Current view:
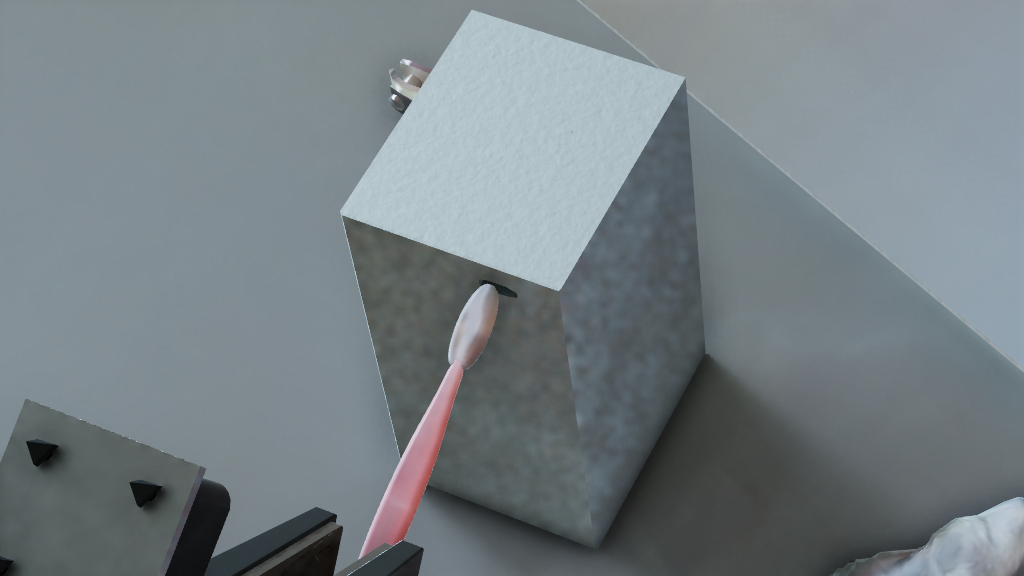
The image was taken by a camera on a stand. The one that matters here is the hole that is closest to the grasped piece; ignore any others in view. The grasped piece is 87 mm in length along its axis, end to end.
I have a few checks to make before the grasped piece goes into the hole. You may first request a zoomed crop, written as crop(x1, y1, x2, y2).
crop(380, 180, 600, 400)
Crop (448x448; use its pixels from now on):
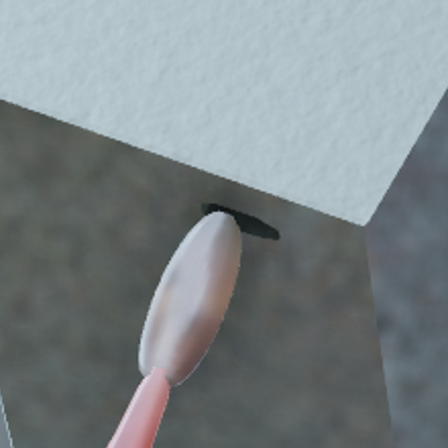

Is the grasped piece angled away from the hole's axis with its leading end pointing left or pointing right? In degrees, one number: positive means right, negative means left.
-8

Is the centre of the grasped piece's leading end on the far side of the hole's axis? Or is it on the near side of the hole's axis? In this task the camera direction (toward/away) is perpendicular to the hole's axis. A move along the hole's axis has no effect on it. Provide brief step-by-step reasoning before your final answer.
Leading end at (225, 216), hole at (240, 221)
Gap along the axis ≈ 1.3 mm
Pushed straight in, it lands at (231, 205)
Its miss has a component of 9.2 px to the near side
Scale that way ≈ 5.64 px/mm
Offset = 9.2 / 5.64 = 1.6 mm
Answer: near side

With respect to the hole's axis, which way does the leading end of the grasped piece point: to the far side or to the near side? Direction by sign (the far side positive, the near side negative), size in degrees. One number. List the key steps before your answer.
If it were straight, the grasped piece would be seen about 61° from end-on
It's seen about 68° from end-on
Its rear end leans 68 - 61 = 7° to the far side, so its leading end points to the near side
Answer: -7

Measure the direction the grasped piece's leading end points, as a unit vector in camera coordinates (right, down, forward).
[0.35, -0.86, 0.38]

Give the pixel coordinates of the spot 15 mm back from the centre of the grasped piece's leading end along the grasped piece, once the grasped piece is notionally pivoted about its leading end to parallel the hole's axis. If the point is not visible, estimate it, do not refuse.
(145, 348)
